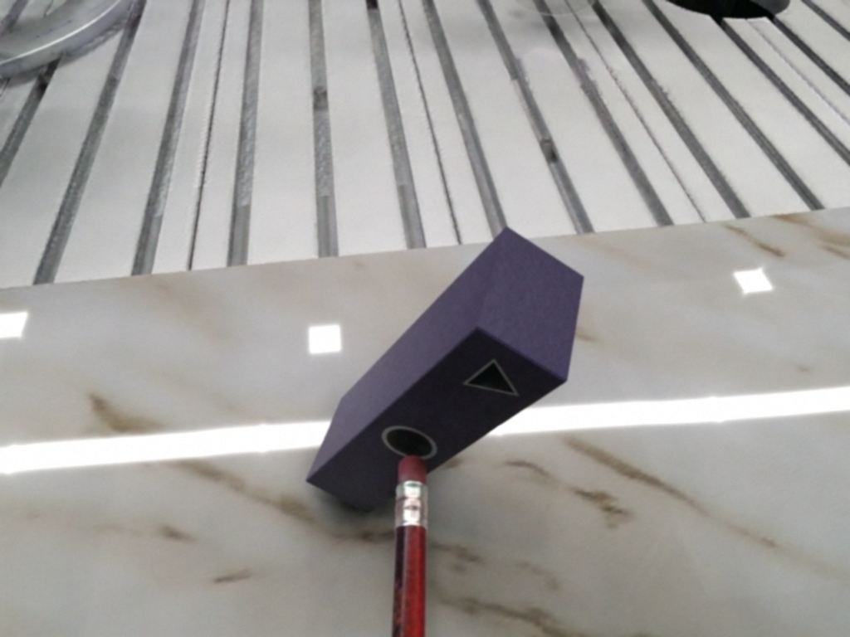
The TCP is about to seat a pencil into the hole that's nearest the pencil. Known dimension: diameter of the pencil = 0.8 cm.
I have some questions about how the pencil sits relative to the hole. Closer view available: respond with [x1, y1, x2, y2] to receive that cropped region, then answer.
[350, 420, 520, 590]
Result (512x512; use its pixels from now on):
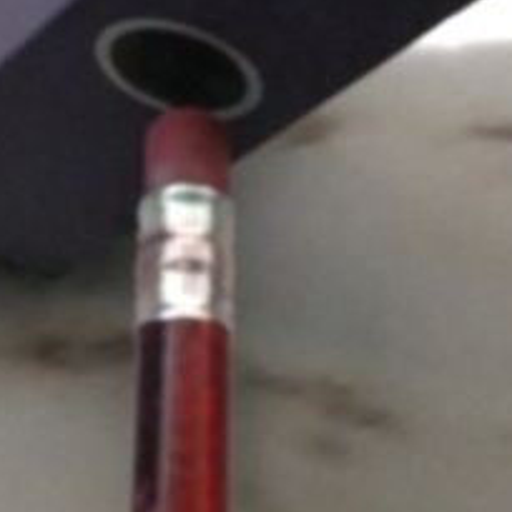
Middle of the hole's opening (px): x=178, y=70
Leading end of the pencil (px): x=189, y=125
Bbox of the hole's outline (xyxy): [108, 27, 248, 111]
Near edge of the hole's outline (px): x=189, y=34
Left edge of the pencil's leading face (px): x=147, y=120
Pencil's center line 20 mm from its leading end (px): x=183, y=344
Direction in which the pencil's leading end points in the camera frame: [0.01, -0.74, 0.67]
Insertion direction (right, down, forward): [0.26, -0.71, 0.65]
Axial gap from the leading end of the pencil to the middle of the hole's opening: 3.8 mm
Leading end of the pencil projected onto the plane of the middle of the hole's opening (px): x=200, y=88
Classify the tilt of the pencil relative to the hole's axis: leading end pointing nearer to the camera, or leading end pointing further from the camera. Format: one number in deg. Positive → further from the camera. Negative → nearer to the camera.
+3
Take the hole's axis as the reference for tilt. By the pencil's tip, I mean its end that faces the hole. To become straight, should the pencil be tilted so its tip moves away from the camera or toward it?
It should be tilted so its tip moves toward the camera.
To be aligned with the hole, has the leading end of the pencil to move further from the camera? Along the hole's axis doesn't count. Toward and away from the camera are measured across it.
No
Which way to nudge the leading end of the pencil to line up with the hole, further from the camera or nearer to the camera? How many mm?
1.7 mm nearer
